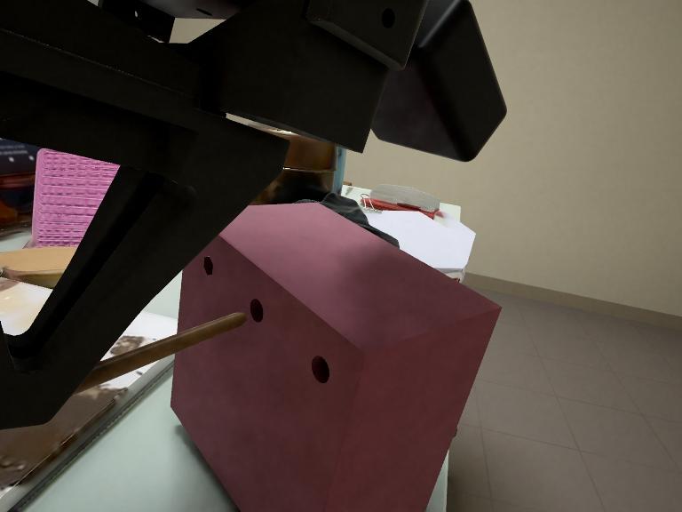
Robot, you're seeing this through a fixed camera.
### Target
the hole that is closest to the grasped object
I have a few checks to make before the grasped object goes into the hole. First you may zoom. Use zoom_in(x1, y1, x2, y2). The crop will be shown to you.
zoom_in(140, 240, 300, 400)
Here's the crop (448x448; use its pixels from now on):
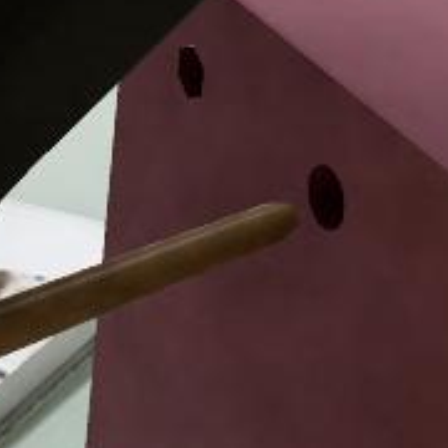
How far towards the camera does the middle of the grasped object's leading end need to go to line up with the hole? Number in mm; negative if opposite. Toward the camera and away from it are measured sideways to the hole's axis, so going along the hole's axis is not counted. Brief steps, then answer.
Leading end at (291, 215), hole at (325, 197)
Gap along the axis ≈ 5.1 mm
Pushed straight in, it lands at (335, 206)
Its miss has a component of 7.4 px towards the camera
Scale that way ≈ 5.1 px/mm
Offset = 7.4 / 5.1 = 1.5 mm
So: -1.5
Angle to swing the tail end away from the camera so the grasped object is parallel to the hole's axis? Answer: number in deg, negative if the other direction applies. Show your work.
If it were straight, the grasped object would be seen about 61° from end-on
It's seen about 67° from end-on
Its tail end leans 67 - 61 = 6° away from the camera, so its leading end points towards the camera
So: -6
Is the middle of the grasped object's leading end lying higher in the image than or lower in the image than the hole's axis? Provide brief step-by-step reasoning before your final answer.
Leading end at (291, 215), hole at (325, 197)
Gap along the axis ≈ 5.1 mm
Pushed straight in, it lands at (335, 206)
Its miss has a component of 10.3 px down in the image
Scale that way ≈ 9.83 px/mm
Offset = 10.3 / 9.83 = 1.0 mm
So: lower
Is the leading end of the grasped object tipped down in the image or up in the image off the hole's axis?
up
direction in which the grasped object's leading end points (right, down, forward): [0.76, -0.27, 0.59]
